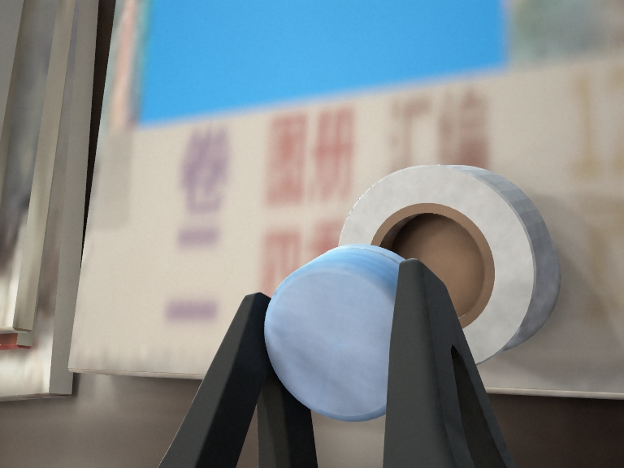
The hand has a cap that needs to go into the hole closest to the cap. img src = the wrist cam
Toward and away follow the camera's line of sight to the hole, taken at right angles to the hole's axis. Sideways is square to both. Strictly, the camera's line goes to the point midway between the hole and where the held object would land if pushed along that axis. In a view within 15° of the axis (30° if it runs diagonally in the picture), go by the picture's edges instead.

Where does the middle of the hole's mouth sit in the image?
(427, 269)
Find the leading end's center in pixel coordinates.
(365, 317)
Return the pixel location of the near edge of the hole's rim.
(479, 247)
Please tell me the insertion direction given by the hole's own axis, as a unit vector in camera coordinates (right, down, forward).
[0.51, -0.09, 0.86]
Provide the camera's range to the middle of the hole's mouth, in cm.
18.1 cm
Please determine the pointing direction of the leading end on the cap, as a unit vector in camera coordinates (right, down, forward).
[0.41, -0.20, 0.89]
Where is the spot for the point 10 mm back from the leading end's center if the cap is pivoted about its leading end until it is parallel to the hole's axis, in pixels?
(342, 328)
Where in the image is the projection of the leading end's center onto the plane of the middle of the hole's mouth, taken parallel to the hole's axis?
(452, 278)
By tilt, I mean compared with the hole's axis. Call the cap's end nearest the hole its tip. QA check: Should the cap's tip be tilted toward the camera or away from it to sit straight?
The tip should be tilted 3° toward the camera.
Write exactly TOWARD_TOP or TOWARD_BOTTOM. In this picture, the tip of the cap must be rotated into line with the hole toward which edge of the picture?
TOWARD_BOTTOM
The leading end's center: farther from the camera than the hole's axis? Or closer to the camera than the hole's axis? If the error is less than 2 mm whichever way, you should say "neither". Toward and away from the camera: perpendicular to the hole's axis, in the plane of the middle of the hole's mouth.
closer
